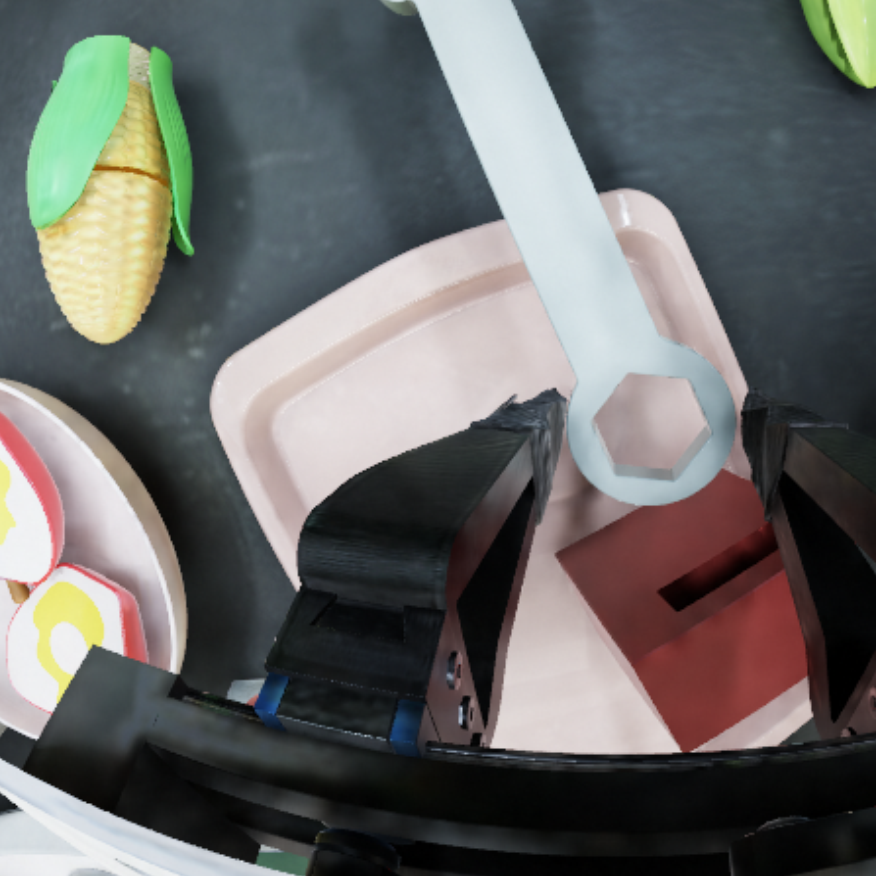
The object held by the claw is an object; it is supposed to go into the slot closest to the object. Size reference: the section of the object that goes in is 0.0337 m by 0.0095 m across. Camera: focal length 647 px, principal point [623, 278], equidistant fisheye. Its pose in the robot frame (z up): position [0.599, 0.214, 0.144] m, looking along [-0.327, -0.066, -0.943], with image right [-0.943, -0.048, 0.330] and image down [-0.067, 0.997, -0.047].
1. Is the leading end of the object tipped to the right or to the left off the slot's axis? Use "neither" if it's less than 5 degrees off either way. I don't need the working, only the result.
neither

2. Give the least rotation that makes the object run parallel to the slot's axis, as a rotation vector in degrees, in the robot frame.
[-3, -2, 0]

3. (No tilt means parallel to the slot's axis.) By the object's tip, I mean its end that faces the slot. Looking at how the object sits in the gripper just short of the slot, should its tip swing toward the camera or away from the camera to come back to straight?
Its tip should swing 3.3° away from the camera.

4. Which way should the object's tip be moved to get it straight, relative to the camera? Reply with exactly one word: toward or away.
away

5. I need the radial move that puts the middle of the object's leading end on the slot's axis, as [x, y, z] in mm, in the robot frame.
[-3.2, -1.6, 1.2]

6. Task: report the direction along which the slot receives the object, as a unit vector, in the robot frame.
[-0.45, 0.89, 0.00]

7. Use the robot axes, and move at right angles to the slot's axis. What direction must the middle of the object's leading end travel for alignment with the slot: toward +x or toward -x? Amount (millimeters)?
-x, 3.2 mm

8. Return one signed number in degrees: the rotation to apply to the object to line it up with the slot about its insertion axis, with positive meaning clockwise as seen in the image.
-17.0

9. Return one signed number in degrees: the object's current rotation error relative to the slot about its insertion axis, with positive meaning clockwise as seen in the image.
17.0

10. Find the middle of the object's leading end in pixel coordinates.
[682, 491]

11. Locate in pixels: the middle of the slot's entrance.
[730, 562]

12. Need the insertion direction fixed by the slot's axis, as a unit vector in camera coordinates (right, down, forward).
[0.38, 0.92, 0.09]

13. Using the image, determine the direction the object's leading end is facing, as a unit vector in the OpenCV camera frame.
[0.41, 0.91, 0.03]

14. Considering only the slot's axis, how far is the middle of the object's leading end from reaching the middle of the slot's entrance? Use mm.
23.2 mm

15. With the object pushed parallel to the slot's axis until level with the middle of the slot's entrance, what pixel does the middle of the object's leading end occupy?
[716, 568]
